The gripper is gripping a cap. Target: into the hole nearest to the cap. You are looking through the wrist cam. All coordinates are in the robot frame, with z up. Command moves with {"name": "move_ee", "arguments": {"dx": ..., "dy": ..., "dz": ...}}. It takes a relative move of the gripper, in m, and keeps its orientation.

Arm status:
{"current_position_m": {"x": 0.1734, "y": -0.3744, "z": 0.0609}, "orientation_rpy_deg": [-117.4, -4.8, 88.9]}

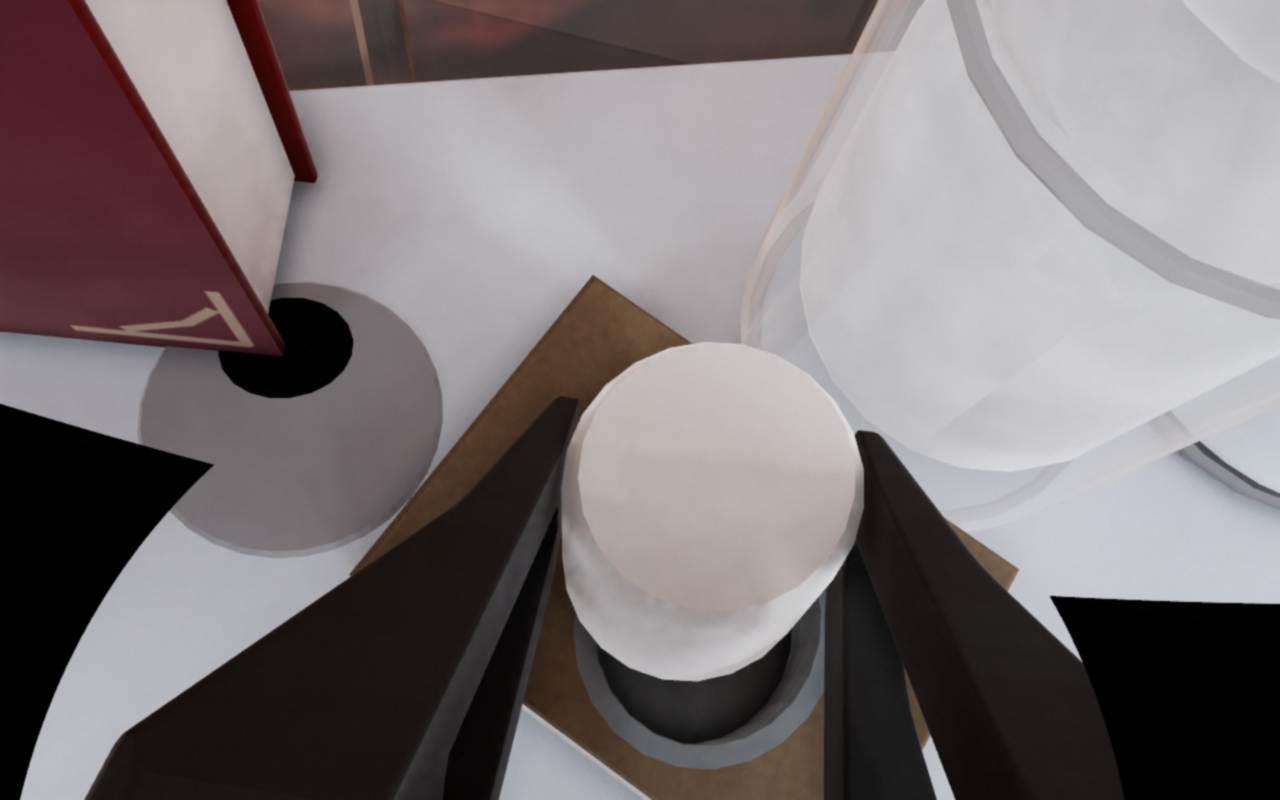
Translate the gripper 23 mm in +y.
{"name": "move_ee", "arguments": {"dx": 0.0000, "dy": 0.0230, "dz": 0.0000}}
